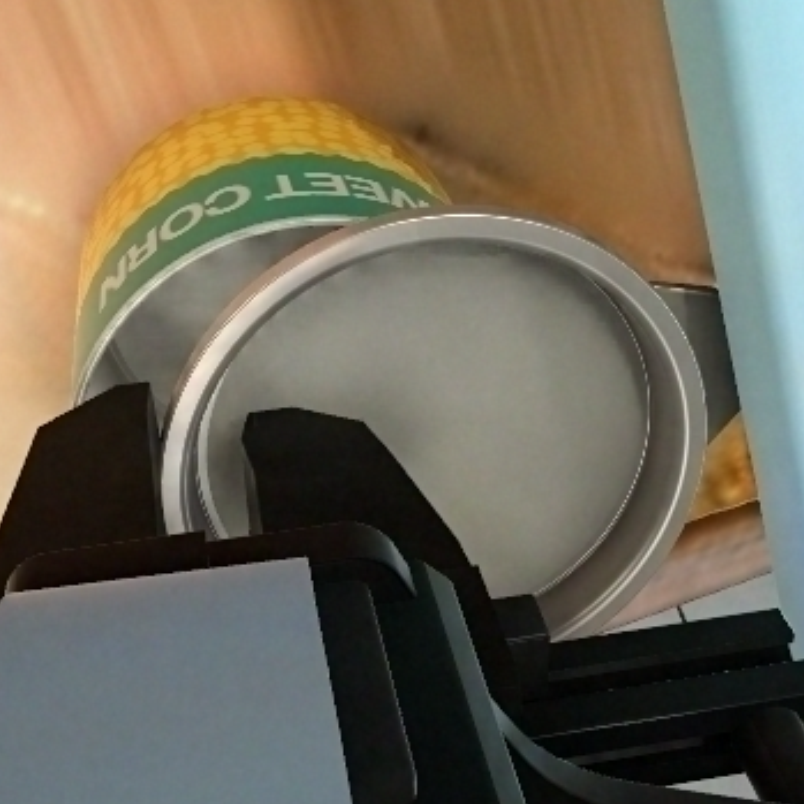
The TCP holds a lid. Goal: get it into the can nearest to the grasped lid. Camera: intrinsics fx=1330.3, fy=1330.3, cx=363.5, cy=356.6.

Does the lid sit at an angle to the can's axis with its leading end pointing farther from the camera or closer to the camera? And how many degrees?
0.0°

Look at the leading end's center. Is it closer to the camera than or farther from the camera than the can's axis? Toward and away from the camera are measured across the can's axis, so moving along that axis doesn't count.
closer

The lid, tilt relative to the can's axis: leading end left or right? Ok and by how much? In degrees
0.0°

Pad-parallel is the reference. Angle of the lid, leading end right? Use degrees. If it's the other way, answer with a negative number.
-0.1
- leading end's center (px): (425, 438)
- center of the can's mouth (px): (318, 448)
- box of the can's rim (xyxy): [79, 227, 547, 639]
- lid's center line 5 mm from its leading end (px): (434, 460)
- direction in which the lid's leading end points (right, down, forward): [-0.16, -0.43, 0.89]
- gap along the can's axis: 8 mm
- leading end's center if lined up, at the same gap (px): (326, 481)
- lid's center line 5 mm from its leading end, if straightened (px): (434, 460)
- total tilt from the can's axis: 0.1°
